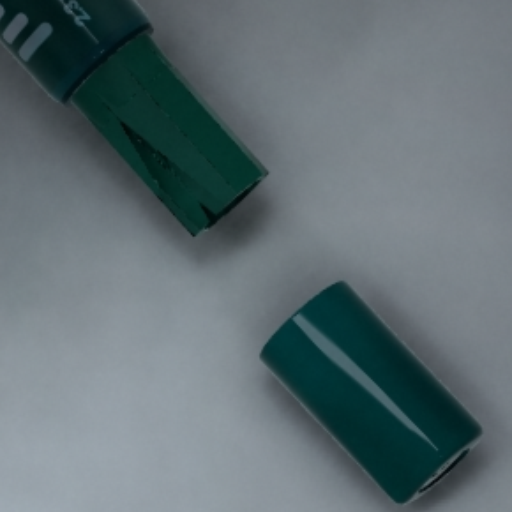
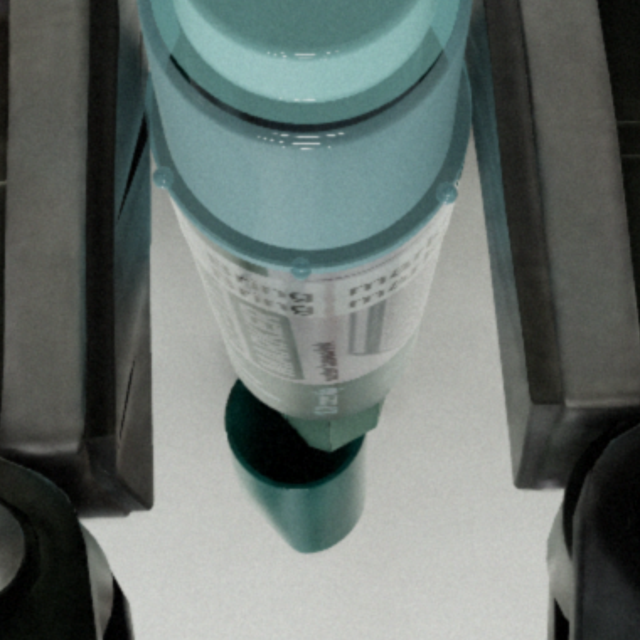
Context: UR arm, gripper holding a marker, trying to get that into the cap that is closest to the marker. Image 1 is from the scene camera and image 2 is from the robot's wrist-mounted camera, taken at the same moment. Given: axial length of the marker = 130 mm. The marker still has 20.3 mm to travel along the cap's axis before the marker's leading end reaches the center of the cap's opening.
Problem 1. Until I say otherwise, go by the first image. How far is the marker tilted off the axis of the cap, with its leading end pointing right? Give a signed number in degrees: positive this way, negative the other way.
-1
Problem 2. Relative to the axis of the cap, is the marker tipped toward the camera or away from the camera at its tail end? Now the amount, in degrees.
9 degrees toward
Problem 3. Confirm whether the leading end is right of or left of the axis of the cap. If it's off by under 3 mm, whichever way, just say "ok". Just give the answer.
right
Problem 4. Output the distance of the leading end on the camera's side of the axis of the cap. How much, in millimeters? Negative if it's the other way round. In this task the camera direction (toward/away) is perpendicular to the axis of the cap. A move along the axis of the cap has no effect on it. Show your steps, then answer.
The first image: leading end at (231, 205), cap at (303, 319)
The second image: leading end at (323, 383), cap at (296, 417)
Let g be the gap along the axis, d the offset away from the first image's camera, and s the offset to the right in the first image
s ≈ 4.0 mm
In the first image it looks 20.4 mm out along the axis: 0.98 g - 0.18 d = 20.4
In the second image it looks 3.6 mm out along the axis: 0.32 g + 0.92 d - 0.2 s = 3.6
Solving: g = 20.4 mm, d = -2.3 mm
So: 2.3
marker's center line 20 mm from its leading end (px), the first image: (145, 108)
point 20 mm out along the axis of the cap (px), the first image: (216, 226)
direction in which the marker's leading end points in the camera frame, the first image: [0.65, 0.75, -0.10]
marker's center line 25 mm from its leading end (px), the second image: (320, 335)
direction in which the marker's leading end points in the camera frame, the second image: [0.04, 0.39, 0.92]
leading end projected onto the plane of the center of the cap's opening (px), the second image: (325, 439)
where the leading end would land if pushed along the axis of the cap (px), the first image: (320, 299)
